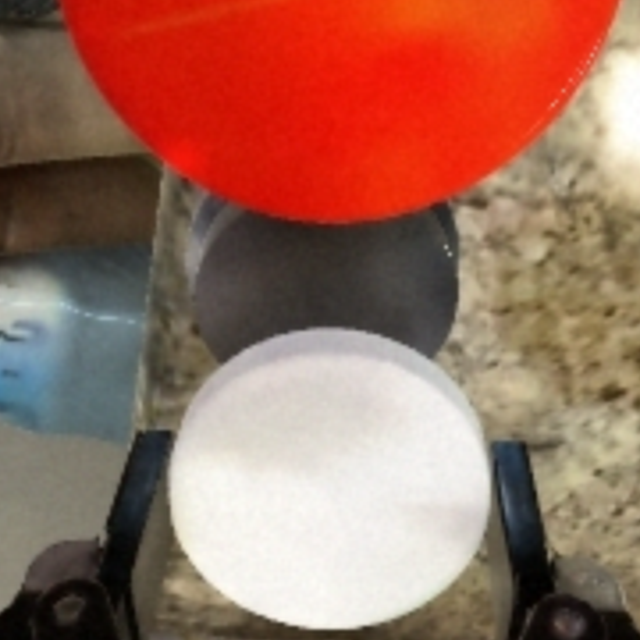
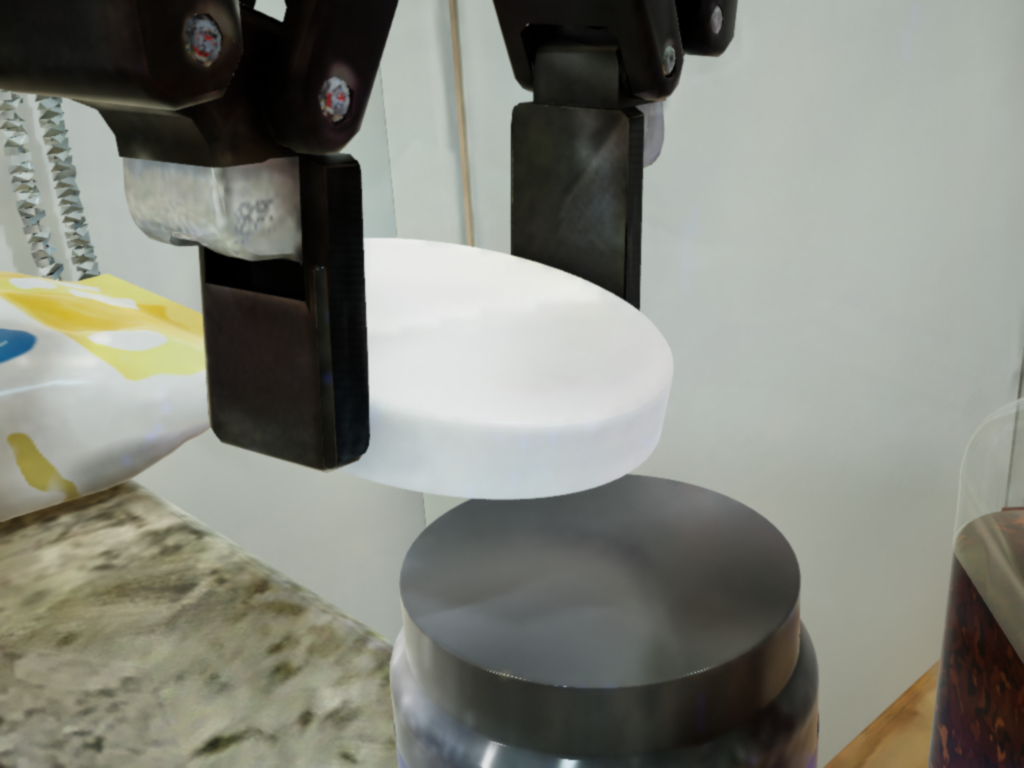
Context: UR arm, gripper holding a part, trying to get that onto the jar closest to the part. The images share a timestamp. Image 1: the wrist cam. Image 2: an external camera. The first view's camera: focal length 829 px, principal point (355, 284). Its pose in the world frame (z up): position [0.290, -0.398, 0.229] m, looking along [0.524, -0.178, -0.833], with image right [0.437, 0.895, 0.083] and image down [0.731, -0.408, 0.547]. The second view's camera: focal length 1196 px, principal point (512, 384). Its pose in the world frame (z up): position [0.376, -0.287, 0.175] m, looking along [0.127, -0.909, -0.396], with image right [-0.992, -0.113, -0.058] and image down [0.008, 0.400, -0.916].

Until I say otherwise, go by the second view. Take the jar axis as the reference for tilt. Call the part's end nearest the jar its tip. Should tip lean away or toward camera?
toward
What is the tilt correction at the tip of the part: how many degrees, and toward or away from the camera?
2° toward the camera
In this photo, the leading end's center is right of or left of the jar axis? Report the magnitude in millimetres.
Left, 21 mm
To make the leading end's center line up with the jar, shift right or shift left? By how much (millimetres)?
Right, 21 mm
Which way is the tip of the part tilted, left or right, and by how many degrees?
Left, 13 degrees
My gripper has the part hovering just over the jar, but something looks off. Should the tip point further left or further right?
Further right.
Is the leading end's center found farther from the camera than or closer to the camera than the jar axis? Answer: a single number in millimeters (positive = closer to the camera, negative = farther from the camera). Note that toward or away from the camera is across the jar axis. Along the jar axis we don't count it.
-15
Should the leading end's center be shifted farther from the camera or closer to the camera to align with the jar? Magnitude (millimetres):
Closer, 15 mm
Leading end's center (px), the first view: (330, 470)
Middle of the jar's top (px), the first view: (328, 306)
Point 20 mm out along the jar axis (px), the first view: (333, 364)
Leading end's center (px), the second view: (446, 384)
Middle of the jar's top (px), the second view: (596, 562)
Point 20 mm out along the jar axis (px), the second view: (592, 439)
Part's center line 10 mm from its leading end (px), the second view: (455, 323)
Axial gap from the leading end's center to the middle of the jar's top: 23 mm
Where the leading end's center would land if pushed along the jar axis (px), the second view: (457, 519)
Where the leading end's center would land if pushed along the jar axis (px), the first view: (325, 397)
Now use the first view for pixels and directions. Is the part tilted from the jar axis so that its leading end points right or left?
Right
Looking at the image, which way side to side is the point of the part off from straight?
Right
